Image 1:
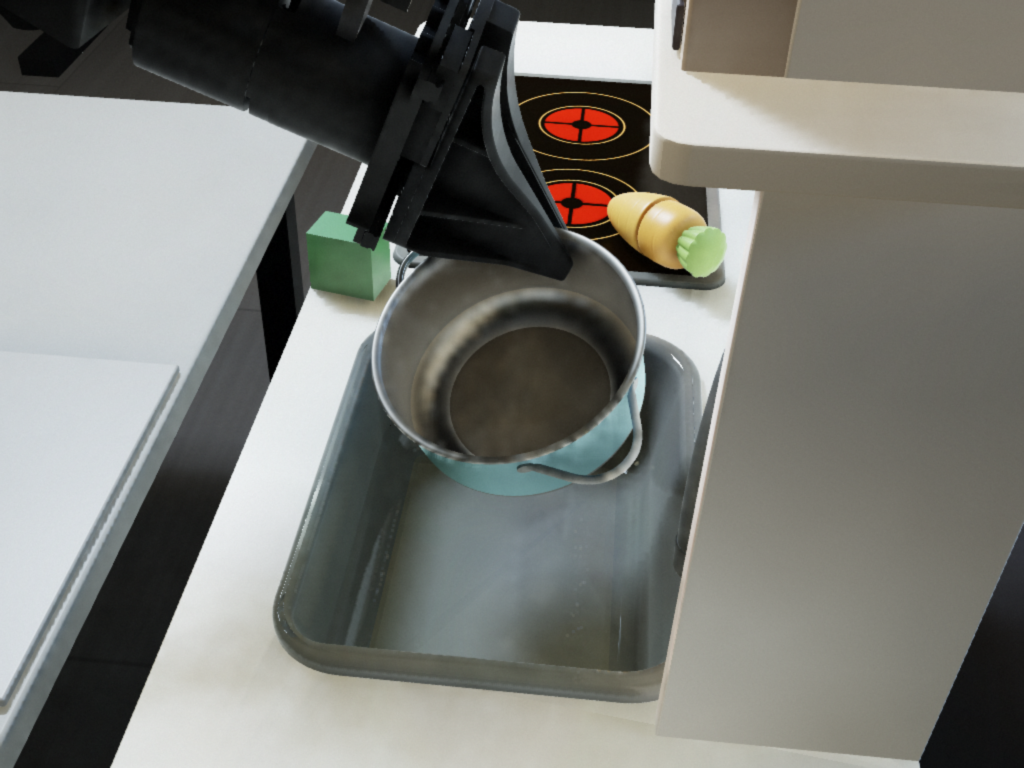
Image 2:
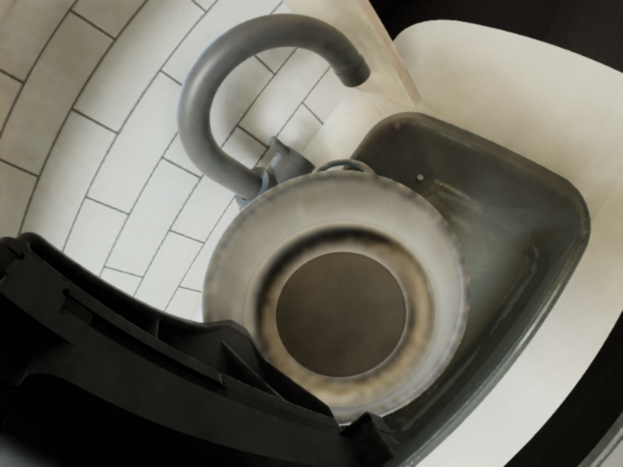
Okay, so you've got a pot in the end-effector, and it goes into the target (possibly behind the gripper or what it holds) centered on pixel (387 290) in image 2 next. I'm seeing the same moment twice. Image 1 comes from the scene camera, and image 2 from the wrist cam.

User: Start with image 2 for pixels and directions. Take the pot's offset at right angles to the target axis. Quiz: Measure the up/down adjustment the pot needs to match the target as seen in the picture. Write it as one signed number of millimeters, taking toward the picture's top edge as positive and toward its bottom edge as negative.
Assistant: +20.1 mm
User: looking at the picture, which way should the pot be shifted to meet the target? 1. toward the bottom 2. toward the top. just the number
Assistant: 2
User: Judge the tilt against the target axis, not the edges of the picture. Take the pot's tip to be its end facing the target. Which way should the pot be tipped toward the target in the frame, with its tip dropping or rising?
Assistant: rising
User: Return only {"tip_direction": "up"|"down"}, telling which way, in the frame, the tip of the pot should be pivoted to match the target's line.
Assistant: {"tip_direction": "up"}
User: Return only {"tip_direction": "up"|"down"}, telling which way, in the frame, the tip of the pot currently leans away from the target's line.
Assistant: {"tip_direction": "down"}
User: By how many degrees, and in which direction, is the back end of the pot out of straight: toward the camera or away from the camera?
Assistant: 20°, toward the camera
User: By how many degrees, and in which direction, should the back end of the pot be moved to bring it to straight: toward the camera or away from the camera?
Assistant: 20°, away from the camera
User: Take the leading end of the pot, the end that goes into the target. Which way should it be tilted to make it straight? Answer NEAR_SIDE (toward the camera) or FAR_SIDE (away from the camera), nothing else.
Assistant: NEAR_SIDE
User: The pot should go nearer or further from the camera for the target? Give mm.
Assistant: Nearer, 15.1 mm.
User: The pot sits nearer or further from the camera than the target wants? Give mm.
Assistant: Further, 15.1 mm.
